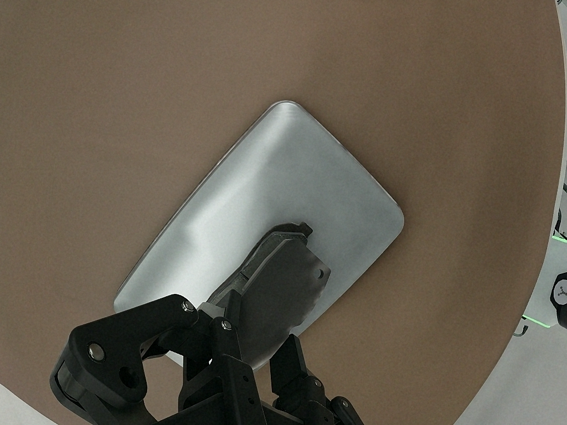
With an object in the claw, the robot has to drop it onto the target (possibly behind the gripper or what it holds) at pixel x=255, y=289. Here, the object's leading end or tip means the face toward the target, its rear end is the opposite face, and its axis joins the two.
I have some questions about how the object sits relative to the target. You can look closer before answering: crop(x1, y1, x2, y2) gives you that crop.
crop(140, 170, 360, 390)
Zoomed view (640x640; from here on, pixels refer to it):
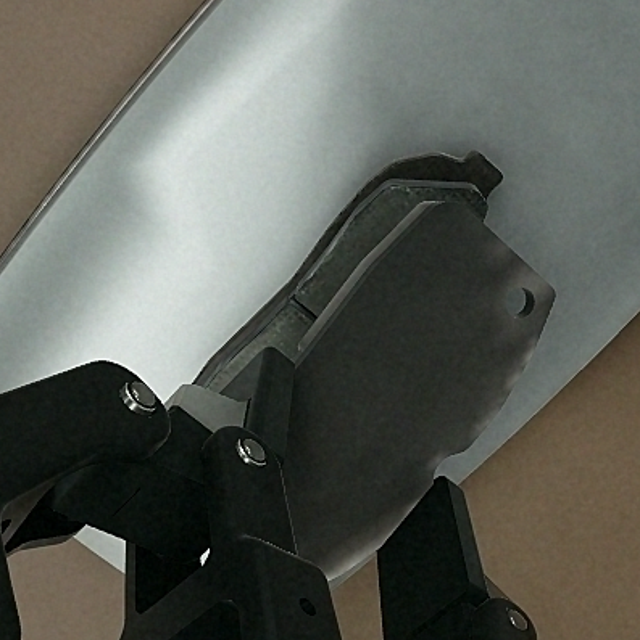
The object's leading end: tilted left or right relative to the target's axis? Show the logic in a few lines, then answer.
Leading end at (333, 376)
10 mm back along its center line: (342, 387)
If it were straight, that would be at (331, 398)
The difference has a component of 9.9 px right
At about 4.97 px/mm, that's 9.9 / 4.97 = 2.0 mm
Its rear end leans asin(2.0 / 10) = 12° that way, so its leading end points left
Answer: Left
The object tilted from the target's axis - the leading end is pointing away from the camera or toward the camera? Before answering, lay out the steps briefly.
Leading end at (333, 376)
10 mm back along its center line: (342, 387)
If it were straight, that would be at (331, 398)
The difference has a component of 10.3 px toward the camera
At about 4.3 px/mm, that's 10.3 / 4.3 = 2.4 mm
Its rear end leans asin(2.4 / 10) = 14° that way, so its leading end points away from the camera
Answer: Away
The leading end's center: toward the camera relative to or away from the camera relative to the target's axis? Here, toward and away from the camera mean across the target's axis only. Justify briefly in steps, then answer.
Leading end at (333, 376), target at (335, 346)
Gap along the axis ≈ 25.9 mm
Pushed straight on, it lands at (336, 329)
Its miss has a component of 17.5 px toward the camera
Scale that way ≈ 3.69 px/mm
Offset = 17.5 / 3.69 = 4.7 mm
Answer: Toward
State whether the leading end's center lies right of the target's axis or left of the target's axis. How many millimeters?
Right, 0.1 mm
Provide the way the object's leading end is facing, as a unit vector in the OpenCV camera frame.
[-0.28, 0.08, 0.96]
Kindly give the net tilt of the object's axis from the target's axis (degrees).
18°
